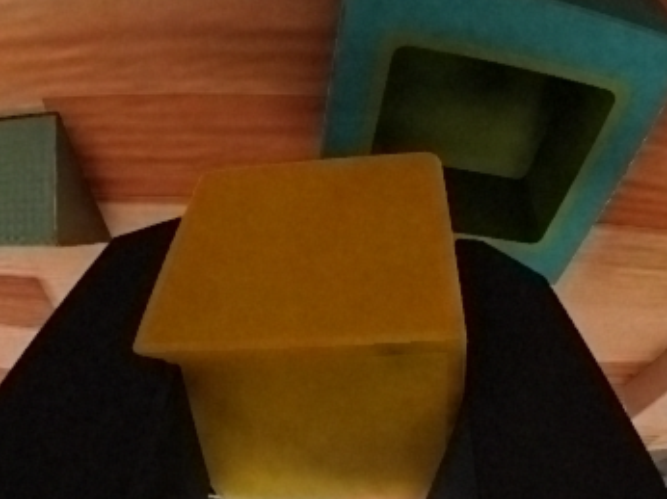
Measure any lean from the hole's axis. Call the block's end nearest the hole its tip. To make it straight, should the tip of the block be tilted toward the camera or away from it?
The tip should be tilted 8° toward the camera.

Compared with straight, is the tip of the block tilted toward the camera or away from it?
The tip is tilted 8° away from the camera.

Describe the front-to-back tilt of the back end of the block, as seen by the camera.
Leaning toward the camera

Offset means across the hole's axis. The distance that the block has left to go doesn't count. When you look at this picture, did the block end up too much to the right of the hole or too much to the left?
left

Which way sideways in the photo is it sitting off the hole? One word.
left

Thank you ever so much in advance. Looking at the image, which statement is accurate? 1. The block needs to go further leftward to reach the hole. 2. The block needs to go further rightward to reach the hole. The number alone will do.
2

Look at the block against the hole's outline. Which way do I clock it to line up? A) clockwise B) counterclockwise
A

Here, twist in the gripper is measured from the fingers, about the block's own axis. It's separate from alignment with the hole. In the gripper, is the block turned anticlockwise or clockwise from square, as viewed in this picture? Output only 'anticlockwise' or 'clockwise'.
anticlockwise

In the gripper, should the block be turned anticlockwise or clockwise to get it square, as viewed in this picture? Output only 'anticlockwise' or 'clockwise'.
clockwise
